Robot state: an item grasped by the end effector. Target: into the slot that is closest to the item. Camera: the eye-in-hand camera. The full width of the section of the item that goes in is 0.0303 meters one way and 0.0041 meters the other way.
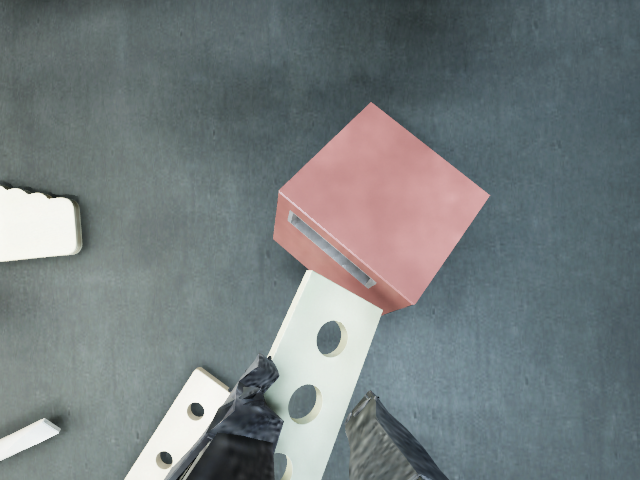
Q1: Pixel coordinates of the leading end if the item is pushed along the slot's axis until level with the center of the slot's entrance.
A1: (361, 271)
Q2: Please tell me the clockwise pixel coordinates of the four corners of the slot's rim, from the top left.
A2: (293, 212), (373, 280), (365, 285), (290, 222)
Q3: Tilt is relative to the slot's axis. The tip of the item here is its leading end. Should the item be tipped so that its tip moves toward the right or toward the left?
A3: Its tip should move toward the right.
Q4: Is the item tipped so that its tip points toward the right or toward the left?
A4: Its tip points toward the left.
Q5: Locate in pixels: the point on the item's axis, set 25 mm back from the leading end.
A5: (315, 365)
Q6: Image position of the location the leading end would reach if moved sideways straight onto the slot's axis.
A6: (314, 267)
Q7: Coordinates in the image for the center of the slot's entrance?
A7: (329, 250)
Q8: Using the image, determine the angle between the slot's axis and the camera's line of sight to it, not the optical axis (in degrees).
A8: 69
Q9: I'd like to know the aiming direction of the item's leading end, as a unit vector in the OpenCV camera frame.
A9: [0.40, -0.88, 0.27]
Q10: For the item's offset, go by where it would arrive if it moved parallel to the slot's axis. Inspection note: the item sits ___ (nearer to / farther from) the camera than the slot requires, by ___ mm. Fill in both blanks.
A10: Nearer to, 4 mm
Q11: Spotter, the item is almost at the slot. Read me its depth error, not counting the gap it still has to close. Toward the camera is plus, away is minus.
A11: +4 mm
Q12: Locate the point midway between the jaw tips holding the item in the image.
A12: (311, 386)
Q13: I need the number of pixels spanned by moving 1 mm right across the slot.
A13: 2.9
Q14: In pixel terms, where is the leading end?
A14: (346, 290)
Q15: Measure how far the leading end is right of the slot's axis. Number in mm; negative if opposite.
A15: 13
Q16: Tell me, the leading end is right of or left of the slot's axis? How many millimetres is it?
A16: 13 mm right
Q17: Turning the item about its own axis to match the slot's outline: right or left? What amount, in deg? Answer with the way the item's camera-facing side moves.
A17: 23° left
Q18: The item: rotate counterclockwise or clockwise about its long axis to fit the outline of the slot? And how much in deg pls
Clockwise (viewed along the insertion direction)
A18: 23° counterclockwise
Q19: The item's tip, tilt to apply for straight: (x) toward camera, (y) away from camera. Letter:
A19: y
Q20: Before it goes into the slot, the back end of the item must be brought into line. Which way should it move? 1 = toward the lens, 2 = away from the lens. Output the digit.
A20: 1
